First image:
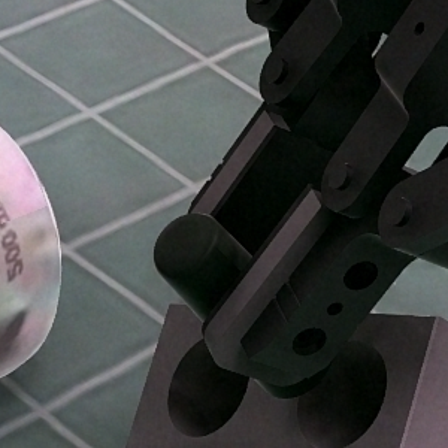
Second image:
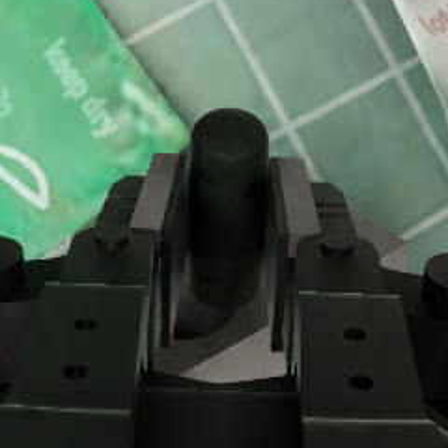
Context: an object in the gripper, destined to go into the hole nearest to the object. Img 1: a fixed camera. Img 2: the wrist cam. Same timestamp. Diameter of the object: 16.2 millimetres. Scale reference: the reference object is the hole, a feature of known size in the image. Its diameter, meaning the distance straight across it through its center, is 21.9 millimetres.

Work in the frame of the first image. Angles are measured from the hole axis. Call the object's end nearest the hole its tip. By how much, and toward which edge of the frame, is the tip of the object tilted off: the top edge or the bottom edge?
12.8° toward the bottom edge

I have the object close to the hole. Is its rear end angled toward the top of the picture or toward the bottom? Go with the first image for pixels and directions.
Top

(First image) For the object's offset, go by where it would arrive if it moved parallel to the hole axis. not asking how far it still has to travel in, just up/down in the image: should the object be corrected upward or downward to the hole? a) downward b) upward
a

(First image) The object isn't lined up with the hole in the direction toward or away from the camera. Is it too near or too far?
Too far

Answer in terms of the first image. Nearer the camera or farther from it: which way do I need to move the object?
Nearer the camera.

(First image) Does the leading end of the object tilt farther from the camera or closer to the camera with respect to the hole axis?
Farther

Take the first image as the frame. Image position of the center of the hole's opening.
(341, 395)

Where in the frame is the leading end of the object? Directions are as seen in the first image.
(296, 361)

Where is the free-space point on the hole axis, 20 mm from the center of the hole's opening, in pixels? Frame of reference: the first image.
(272, 358)

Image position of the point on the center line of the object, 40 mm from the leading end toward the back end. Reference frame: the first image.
(189, 248)

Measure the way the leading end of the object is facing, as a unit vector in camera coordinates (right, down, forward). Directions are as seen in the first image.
[0.48, 0.56, 0.67]

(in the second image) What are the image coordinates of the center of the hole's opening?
(184, 305)

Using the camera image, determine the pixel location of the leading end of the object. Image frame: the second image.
(225, 278)

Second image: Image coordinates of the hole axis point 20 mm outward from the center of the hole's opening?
(181, 230)

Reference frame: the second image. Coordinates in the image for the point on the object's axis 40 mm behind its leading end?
(229, 139)

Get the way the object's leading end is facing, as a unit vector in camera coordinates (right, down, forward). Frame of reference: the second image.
[0.00, 0.80, 0.60]

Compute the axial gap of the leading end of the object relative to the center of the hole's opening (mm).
6.0 mm

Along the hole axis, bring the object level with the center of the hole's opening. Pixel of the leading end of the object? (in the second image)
(225, 299)

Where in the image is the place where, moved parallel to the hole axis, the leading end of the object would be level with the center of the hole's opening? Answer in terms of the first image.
(316, 372)

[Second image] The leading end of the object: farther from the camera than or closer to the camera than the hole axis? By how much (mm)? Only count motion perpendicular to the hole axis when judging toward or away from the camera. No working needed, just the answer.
Farther, 1.6 mm

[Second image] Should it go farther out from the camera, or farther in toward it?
Farther in toward the camera, 1.6 mm.
